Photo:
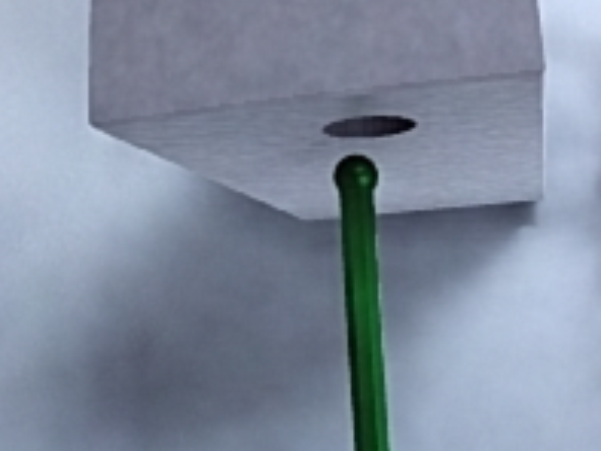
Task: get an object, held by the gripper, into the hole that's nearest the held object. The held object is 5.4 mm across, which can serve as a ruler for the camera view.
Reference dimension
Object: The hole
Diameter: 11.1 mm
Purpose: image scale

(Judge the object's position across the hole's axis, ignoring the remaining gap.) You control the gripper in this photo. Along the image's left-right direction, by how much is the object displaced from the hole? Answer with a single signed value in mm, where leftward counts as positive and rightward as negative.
+2 mm
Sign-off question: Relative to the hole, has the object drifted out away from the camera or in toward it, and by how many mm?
Out away from the camera, 4 mm
